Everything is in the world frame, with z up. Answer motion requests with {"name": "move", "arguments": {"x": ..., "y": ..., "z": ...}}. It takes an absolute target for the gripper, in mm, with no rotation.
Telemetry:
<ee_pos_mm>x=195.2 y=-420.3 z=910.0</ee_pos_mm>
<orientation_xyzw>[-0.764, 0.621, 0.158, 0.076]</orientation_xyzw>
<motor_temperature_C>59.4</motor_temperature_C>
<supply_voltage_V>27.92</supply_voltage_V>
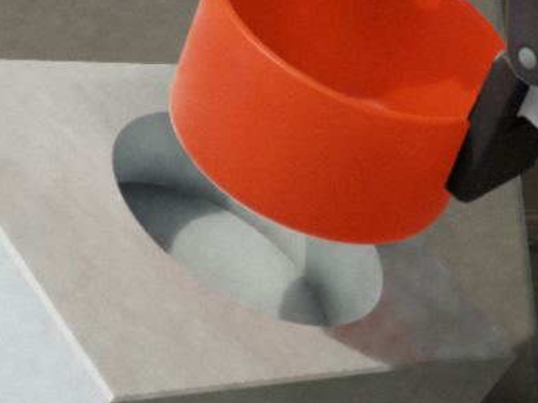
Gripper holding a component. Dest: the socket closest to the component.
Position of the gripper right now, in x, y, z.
x=195.2 y=-420.3 z=910.0
